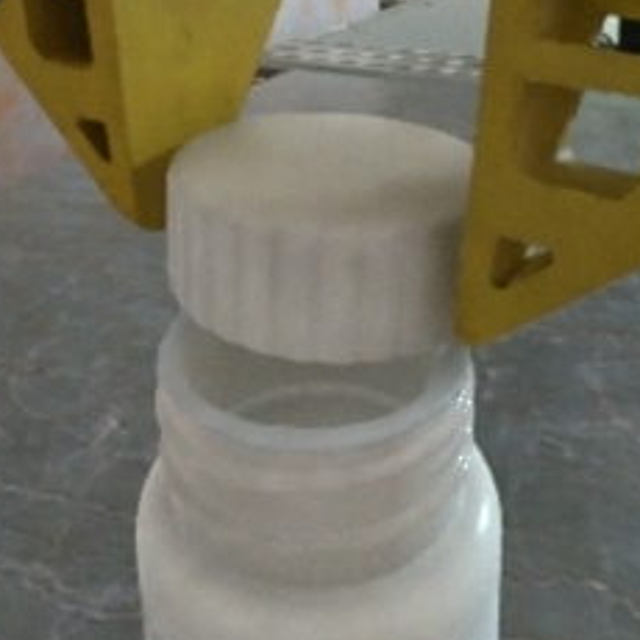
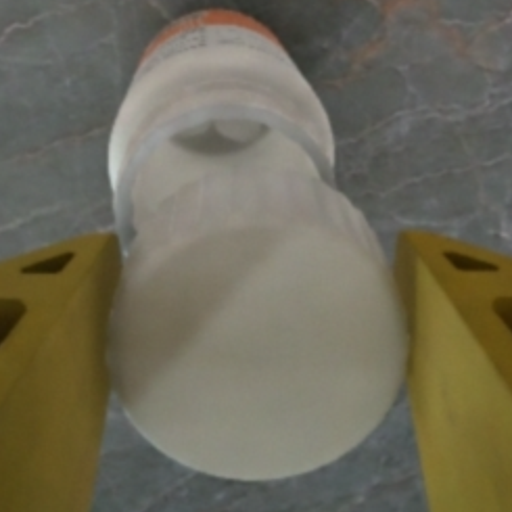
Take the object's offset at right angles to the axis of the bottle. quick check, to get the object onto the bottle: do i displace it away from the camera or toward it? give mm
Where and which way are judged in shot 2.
toward the camera, 12 mm
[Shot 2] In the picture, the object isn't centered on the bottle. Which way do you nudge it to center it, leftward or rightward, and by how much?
Leftward, 3 mm
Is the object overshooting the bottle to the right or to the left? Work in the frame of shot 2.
right
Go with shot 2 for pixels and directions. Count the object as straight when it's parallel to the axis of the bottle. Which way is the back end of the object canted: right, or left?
It's canted left.
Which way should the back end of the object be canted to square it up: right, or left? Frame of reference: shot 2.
It should be canted right.
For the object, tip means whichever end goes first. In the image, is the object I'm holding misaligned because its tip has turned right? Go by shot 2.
Yes
